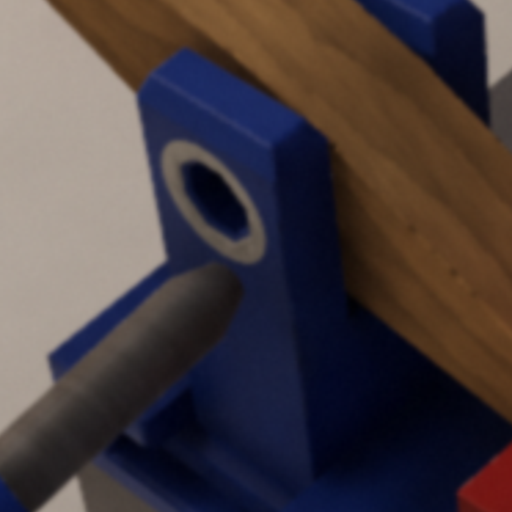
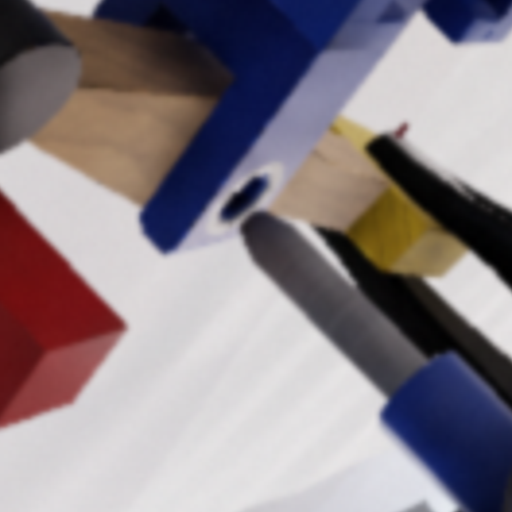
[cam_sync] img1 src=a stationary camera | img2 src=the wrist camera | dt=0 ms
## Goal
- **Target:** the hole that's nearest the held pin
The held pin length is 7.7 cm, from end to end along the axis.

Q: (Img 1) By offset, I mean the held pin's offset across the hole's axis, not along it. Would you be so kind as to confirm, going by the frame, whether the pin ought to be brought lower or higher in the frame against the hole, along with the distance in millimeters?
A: Higher, 7 mm
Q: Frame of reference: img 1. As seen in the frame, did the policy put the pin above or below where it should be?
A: Below
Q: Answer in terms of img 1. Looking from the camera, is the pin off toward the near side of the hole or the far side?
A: Near side
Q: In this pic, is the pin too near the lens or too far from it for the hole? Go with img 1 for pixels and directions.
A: Too near
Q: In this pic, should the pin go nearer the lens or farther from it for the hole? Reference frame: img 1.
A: Farther
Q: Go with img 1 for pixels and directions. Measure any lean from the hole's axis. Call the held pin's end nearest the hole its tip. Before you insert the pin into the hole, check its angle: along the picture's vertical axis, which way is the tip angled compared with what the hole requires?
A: Up
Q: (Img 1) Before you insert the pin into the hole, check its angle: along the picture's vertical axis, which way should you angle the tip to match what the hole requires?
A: Down
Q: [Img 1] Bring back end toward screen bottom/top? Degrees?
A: Toward screen top, 3°
